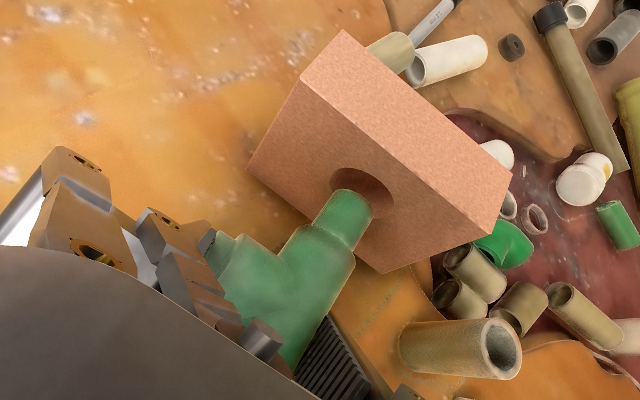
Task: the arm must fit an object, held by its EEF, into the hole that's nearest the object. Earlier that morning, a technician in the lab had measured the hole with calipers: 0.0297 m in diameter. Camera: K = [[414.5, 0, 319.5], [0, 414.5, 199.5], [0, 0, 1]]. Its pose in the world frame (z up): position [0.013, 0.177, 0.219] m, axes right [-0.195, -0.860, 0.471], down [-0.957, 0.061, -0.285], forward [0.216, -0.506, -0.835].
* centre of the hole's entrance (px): [360, 194]
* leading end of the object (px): [353, 205]
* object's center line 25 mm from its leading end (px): [324, 250]
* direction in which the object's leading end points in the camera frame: [0.49, -0.70, 0.51]
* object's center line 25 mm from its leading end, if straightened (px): [325, 250]
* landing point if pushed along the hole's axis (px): [356, 199]
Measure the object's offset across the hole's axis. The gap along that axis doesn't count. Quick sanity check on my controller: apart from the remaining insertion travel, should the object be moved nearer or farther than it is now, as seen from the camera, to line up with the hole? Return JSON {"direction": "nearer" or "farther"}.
{"direction": "nearer"}
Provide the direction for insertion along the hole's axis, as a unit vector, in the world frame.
[0.70, -0.72, 0.00]
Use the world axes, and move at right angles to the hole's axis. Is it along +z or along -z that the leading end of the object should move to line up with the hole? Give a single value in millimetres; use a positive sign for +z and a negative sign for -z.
5.0
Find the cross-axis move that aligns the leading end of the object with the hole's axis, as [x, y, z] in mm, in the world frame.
[1.0, 1.0, 5.0]
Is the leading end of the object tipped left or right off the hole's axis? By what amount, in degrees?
1° right
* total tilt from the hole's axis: 1°
